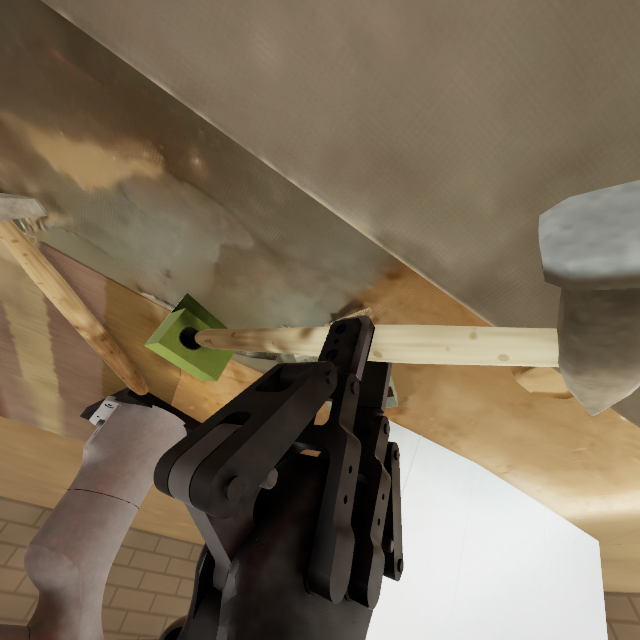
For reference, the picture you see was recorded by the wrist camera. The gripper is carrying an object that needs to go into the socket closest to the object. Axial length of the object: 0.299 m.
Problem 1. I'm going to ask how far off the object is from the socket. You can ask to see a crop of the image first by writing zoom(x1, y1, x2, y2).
zoom(160, 280, 260, 380)
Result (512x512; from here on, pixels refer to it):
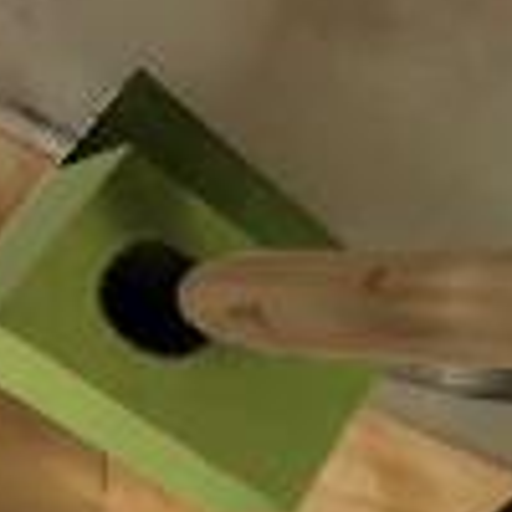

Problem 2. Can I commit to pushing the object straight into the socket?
Not yet. Swing the object's back end 5° up in the image, pivoting on its leading end. Shift the object 1.7 mm up in the image and 6.0 mm towards the camera. Then guide it straight in.
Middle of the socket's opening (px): [162, 300]
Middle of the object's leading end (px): [215, 300]
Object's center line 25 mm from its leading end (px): [281, 301]
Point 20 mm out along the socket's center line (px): [209, 292]
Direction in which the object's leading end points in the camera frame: [-0.77, 0.03, 0.64]
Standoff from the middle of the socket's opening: 9.5 mm
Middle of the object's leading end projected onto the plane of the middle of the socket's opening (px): [192, 304]
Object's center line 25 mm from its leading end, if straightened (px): [279, 289]
